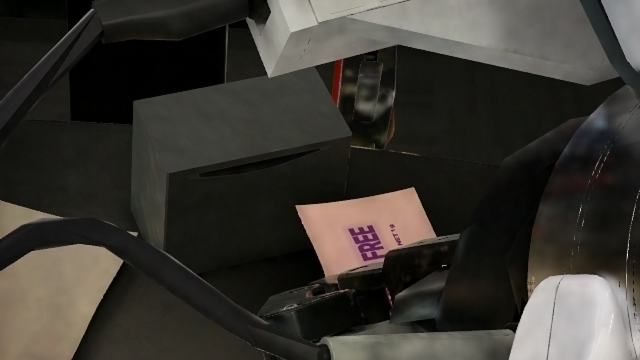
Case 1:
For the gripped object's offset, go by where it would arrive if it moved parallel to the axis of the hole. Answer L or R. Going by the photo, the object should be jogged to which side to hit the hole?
L
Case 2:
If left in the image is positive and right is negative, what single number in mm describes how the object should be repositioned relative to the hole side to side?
+19.5 mm
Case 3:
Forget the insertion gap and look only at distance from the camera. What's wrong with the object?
Too far from the camera.
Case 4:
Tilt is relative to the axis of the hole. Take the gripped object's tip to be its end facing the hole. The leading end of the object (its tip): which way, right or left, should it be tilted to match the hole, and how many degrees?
Left, 4.2°
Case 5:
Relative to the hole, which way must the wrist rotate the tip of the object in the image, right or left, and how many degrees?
Left, 4.2 degrees
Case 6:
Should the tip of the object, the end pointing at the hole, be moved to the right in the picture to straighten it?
No
